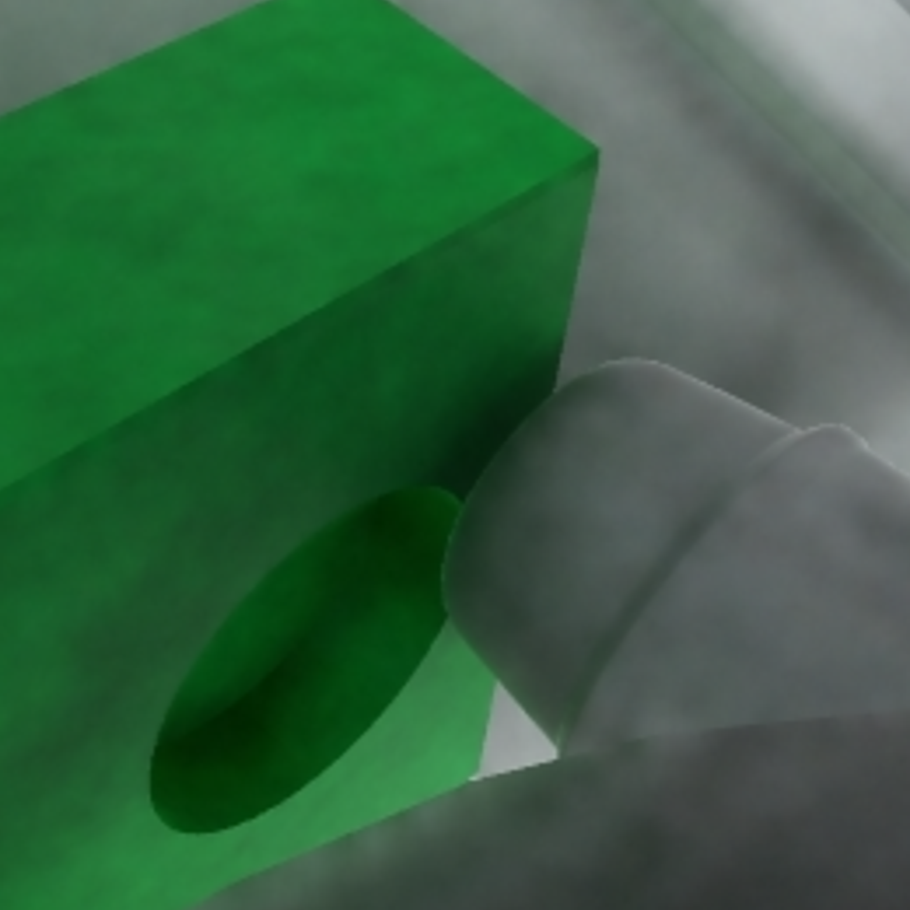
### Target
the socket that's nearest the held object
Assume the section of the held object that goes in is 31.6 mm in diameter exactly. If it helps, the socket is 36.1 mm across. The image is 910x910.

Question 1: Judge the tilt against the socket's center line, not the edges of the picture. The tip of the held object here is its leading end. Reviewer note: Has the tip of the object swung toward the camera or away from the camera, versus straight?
The tip has swung 5° toward the camera.
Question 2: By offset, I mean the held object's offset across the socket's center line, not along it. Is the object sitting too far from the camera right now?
Yes
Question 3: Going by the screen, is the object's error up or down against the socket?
The error is up on the screen.
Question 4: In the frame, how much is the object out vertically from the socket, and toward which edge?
23.7 mm, toward the top edge
